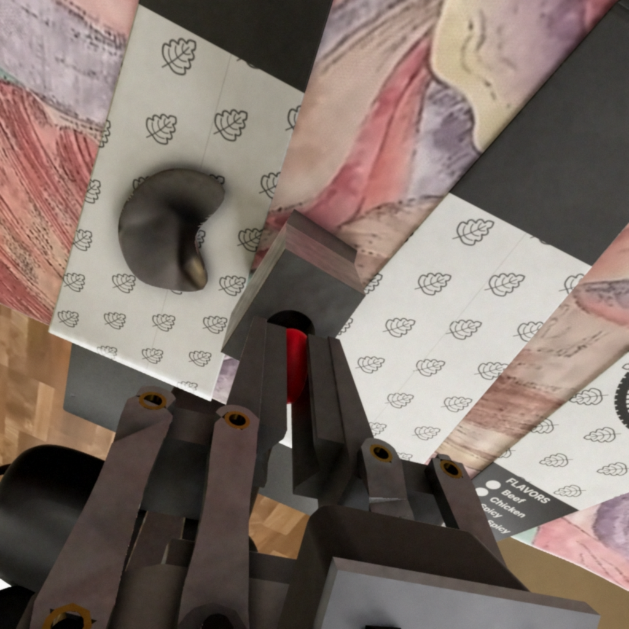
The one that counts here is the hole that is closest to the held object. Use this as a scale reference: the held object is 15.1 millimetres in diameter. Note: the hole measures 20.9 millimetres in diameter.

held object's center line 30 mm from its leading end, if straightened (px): (289, 388)
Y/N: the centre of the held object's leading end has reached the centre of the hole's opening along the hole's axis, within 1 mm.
no
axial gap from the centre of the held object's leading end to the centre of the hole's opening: 10.0 mm
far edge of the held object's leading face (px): (290, 360)
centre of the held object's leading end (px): (290, 344)
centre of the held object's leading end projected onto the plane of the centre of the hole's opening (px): (290, 332)
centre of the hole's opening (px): (289, 333)
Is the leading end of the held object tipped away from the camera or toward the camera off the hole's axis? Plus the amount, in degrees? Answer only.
toward, 7°
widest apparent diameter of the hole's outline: 52 px
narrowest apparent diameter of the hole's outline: 46 px
